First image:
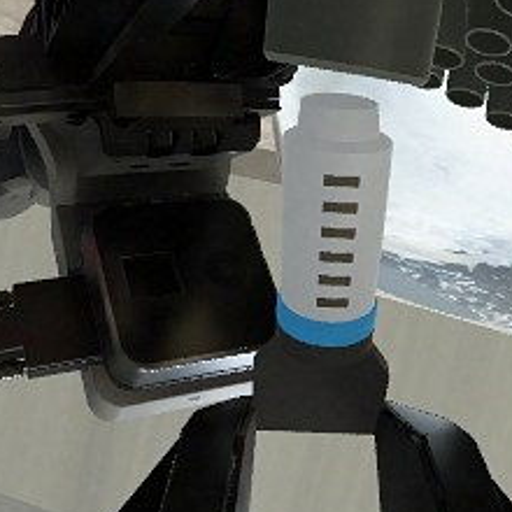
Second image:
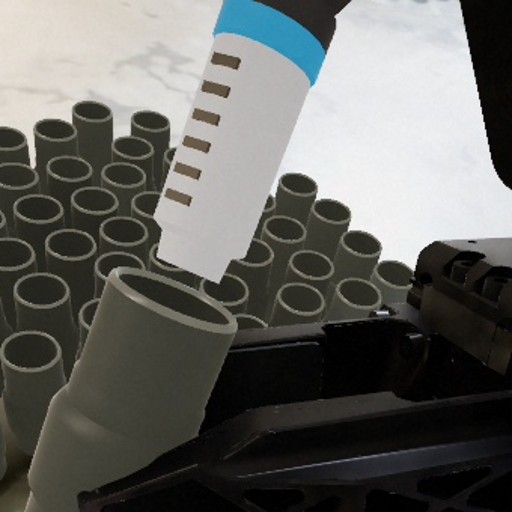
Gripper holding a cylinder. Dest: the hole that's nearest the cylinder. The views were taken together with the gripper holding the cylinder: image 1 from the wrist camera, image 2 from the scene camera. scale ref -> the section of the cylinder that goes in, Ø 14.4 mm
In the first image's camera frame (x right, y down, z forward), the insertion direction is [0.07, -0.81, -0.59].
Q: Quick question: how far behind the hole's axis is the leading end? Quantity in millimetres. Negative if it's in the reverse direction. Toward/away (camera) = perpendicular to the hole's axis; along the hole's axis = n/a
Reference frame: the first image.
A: 0.1

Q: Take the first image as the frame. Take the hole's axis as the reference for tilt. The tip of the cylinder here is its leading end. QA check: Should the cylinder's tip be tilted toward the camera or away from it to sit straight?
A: The tip should be tilted 8° away from the camera.

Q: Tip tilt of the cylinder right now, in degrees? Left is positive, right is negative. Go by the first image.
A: +5°

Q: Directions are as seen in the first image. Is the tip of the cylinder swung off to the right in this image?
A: No.

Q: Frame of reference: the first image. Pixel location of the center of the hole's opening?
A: (345, 69)

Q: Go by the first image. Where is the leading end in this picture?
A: (339, 100)

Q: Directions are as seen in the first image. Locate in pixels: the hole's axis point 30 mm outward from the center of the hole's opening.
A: (313, 279)

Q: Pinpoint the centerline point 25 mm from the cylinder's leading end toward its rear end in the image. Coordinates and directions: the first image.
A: (330, 266)

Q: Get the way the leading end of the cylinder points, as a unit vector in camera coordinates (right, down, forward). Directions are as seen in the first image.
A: [-0.05, -0.74, -0.67]

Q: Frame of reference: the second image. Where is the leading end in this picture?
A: (187, 270)

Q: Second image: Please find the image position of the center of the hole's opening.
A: (176, 296)

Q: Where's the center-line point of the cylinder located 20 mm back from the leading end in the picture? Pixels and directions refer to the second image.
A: (236, 135)

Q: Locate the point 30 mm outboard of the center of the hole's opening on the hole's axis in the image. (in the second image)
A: (253, 89)

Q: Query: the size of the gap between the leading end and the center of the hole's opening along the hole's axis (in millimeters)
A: 4.2

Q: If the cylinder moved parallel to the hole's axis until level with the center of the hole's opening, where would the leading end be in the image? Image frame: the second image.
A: (178, 296)

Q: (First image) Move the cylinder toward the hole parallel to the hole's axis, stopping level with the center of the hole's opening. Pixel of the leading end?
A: (344, 69)
